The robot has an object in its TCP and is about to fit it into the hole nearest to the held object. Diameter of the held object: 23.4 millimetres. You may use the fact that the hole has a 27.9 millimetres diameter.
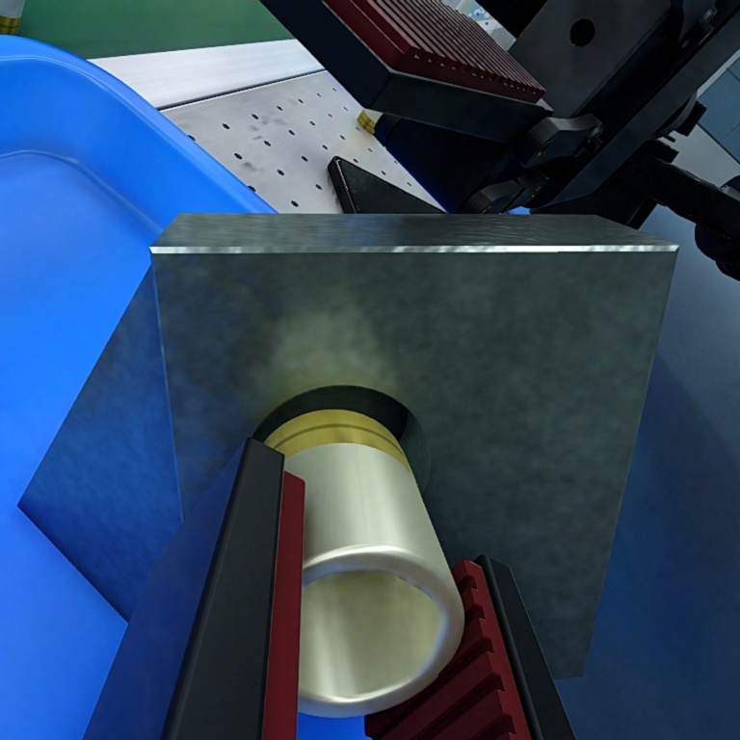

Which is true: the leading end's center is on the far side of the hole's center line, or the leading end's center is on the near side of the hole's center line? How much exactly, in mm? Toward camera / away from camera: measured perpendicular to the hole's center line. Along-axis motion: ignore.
far side, 0.5 mm

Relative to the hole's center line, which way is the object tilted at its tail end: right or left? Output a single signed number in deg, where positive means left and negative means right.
-1

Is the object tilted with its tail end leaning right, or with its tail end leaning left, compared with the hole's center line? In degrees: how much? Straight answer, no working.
right, 1°

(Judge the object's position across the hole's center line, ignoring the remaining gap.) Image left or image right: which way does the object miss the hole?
Image left

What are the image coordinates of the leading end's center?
(329, 479)

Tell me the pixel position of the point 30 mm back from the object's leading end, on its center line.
(356, 640)

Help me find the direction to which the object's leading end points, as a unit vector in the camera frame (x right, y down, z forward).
[-0.15, -0.39, 0.91]

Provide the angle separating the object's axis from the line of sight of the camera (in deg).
34°

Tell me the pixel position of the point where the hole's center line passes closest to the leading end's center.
(339, 474)

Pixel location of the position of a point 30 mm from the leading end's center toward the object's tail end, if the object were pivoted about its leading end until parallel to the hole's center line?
(350, 641)

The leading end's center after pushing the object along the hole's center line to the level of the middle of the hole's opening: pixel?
(328, 475)
